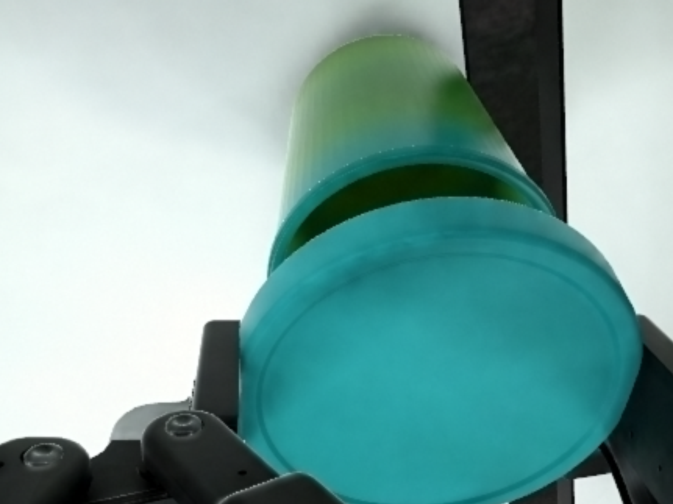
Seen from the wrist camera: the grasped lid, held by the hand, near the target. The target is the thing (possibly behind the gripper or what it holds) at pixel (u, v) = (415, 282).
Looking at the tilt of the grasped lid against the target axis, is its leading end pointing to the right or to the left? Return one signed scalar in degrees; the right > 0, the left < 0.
-1.2
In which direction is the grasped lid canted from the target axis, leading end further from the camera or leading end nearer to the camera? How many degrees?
0.6° further
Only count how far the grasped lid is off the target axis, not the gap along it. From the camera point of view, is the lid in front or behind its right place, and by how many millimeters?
In front, 10.5 mm
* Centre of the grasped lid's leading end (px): (427, 361)
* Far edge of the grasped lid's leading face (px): (452, 480)
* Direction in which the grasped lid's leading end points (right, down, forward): [-0.04, -0.65, 0.76]
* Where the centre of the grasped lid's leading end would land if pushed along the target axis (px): (404, 246)
